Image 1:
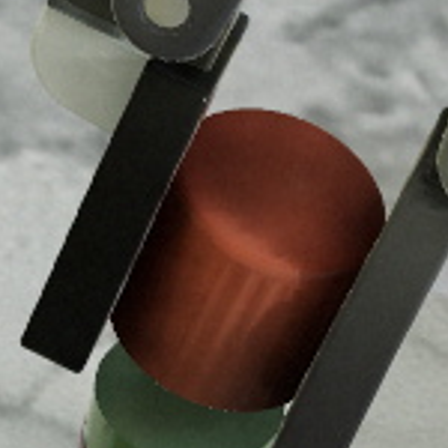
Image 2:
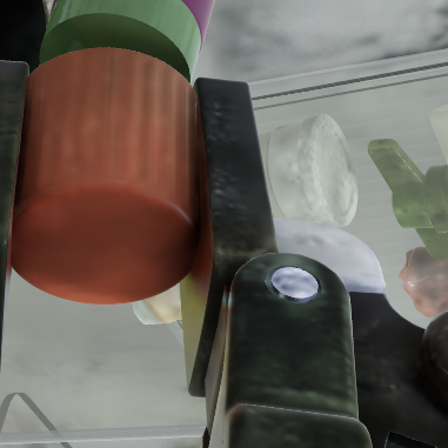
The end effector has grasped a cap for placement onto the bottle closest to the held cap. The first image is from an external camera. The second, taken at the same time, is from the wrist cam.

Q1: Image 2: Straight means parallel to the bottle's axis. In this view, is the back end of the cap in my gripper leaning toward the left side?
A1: No
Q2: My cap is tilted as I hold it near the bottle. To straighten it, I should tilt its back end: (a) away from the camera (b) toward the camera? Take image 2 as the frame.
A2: a
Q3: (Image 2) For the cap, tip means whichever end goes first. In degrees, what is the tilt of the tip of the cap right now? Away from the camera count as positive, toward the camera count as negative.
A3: +3°
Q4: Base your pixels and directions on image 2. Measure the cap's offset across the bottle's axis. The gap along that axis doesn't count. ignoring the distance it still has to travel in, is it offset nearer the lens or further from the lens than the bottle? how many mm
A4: nearer the lens, 1.8 mm
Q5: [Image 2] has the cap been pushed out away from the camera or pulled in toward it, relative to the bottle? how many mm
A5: pulled in toward the camera, 1.8 mm
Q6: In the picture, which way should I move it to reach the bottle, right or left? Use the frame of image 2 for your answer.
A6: left
